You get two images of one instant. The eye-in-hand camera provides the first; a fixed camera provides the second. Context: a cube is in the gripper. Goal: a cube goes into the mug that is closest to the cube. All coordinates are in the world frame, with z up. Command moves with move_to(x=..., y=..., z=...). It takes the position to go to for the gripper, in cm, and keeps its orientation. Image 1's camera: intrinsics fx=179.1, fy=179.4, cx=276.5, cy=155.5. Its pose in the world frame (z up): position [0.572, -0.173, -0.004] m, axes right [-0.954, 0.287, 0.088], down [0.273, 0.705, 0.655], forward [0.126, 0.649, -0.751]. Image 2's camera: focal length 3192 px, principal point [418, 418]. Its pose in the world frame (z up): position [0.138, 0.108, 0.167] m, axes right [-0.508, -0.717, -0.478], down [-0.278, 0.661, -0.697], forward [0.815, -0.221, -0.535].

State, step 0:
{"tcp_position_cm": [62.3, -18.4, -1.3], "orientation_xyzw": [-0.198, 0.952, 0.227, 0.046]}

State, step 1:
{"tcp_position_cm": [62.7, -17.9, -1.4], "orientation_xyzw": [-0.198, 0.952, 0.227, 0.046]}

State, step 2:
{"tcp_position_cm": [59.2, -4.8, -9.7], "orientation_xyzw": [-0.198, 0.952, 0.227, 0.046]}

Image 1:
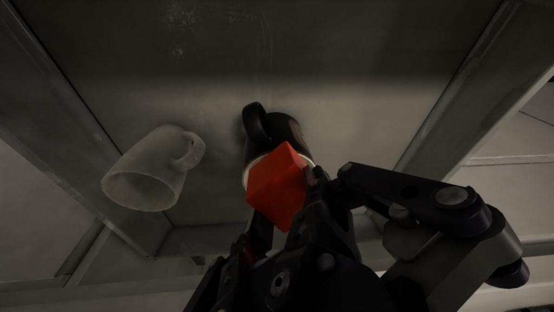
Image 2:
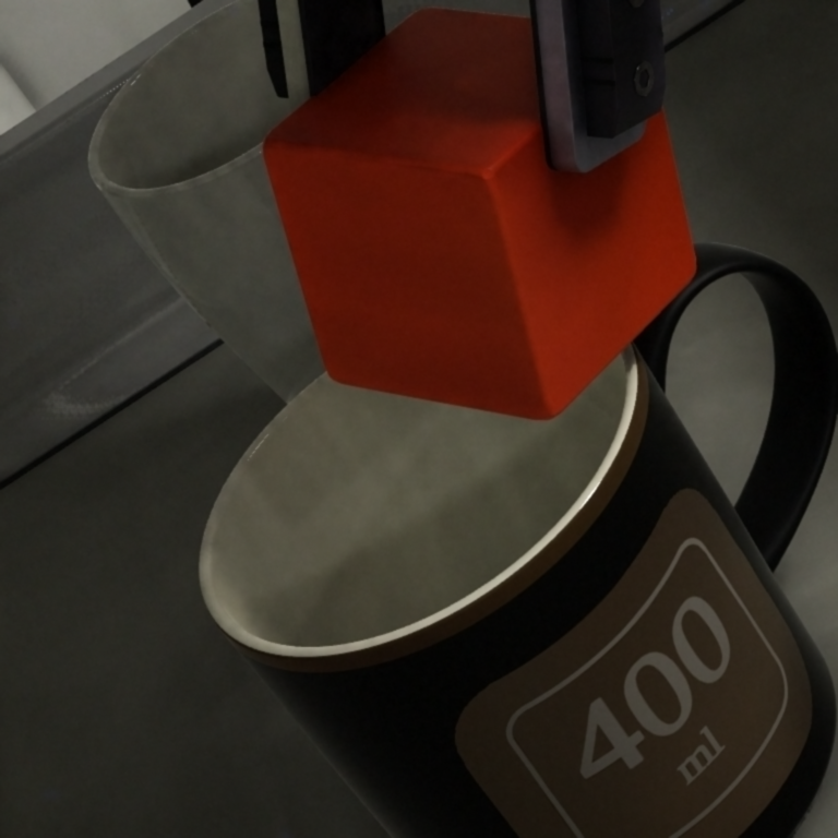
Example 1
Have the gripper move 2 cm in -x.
move_to(x=57.2, y=-4.8, z=-9.7)
